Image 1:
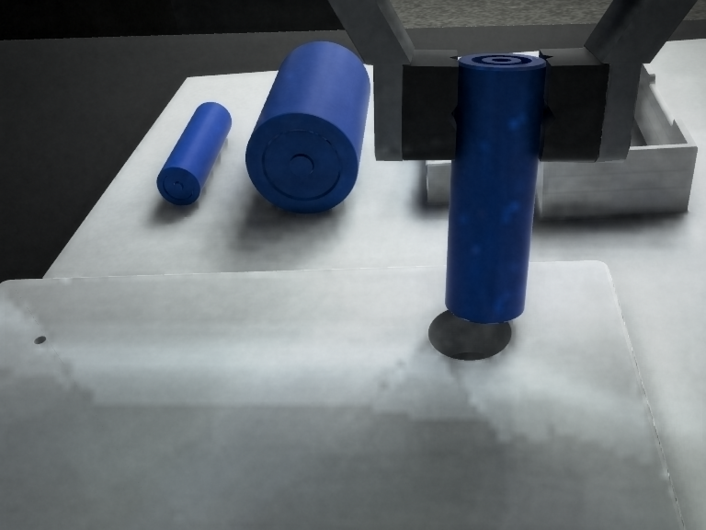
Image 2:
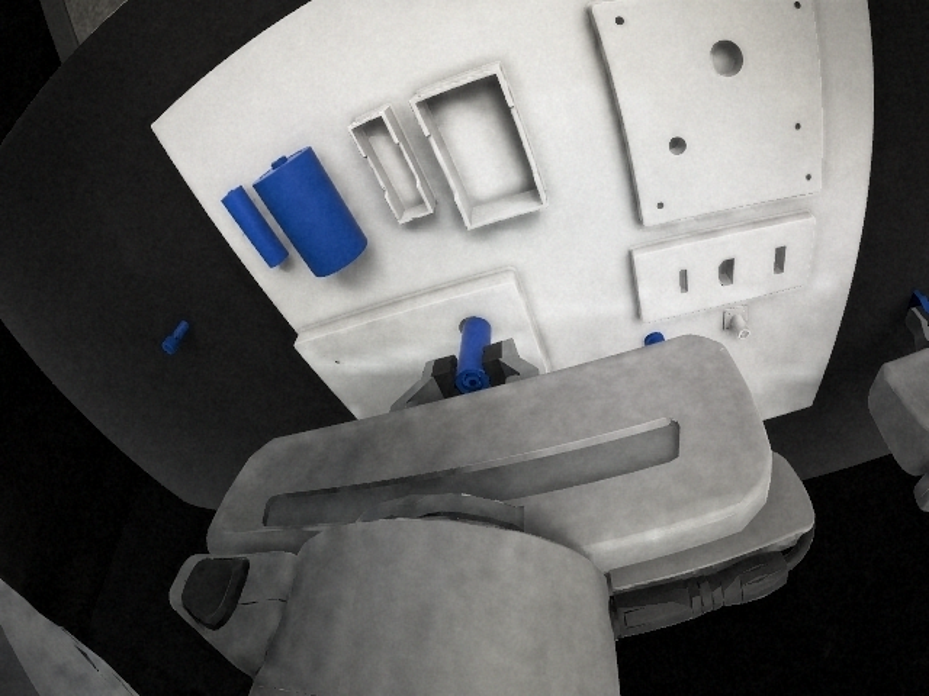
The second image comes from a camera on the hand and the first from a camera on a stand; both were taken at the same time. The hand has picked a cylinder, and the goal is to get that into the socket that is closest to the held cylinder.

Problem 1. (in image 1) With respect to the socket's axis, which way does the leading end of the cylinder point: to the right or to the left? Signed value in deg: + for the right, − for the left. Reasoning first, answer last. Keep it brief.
Leading end at [484, 305]
30 mm back along its center line: [494, 164]
If it were straight, that would be at [482, 178]
The difference has a component of 12.8 px to the right
At about 5.5 px/mm, that's 12.8 / 5.5 = 2.3 mm
Its rear end leans asin(2.3 / 30) = 4° that way, so its leading end points to the left
Final answer: -4

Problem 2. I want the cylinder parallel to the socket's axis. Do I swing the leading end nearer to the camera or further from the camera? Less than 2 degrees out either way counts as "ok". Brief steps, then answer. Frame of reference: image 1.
Leading end at [484, 305]
30 mm back along its center line: [494, 164]
If it were straight, that would be at [482, 178]
The difference has a component of 16.1 px further from the camera
At about 2.67 px/mm, that's 16.1 / 2.67 = 6.0 mm
Its rear end leans asin(6.0 / 30) = 12° that way, so its leading end points nearer to the camera
Final answer: further

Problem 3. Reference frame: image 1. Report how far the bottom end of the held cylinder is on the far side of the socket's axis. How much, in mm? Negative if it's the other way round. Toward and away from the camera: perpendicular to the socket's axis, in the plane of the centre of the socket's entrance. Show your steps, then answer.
Image 1: leading end at [484, 305], socket at [469, 331]
Image 2: leading end at [477, 329], socket at [473, 328]
Let g be the gap along the axis, d the offset away from image 1's camera, and s the offset to the right in image 1
s ≈ 3.1 mm
In image 1 it looks 5.2 mm out along the axis: 0.75 g + 0.66 d - 0.01 s = 5.2
In image 2 it looks 0.7 mm out along the axis: 0.67 g - 0.68 d - 0.29 s = 0.7
Solving: g = 4.8 mm, d = 2.4 mm
Final answer: 2.4
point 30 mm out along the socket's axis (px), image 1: [465, 208]
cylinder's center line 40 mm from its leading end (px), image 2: [473, 370]
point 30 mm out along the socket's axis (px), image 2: [470, 366]
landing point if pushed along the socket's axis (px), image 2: [477, 323]
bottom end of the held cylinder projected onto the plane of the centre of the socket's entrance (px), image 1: [484, 323]

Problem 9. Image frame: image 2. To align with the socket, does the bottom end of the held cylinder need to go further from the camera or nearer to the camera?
further

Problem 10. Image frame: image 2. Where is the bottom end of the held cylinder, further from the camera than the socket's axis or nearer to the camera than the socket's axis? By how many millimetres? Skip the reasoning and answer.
nearer, 3.4 mm

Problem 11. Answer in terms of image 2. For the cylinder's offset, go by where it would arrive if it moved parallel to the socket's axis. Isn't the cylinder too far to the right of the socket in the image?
Yes

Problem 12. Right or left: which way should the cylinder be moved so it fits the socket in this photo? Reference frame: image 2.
left
